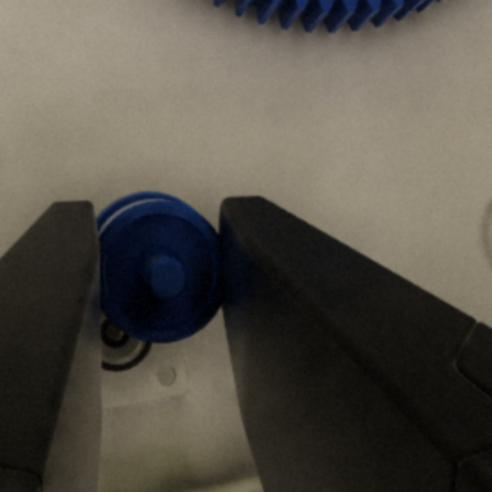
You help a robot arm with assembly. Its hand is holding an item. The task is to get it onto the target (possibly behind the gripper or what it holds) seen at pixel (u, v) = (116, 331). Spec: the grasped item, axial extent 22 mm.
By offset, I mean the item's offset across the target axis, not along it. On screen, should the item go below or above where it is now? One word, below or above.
below

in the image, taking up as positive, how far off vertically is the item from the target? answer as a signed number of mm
+7.7 mm

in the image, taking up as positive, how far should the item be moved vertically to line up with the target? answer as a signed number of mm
-7.7 mm

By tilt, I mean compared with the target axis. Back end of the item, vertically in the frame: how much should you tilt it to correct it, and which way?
9°, up

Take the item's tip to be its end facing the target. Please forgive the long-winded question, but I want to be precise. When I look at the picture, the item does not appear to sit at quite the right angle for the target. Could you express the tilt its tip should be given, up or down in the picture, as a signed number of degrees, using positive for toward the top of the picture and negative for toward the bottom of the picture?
-9°

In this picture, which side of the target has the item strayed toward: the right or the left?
It has strayed toward the right.
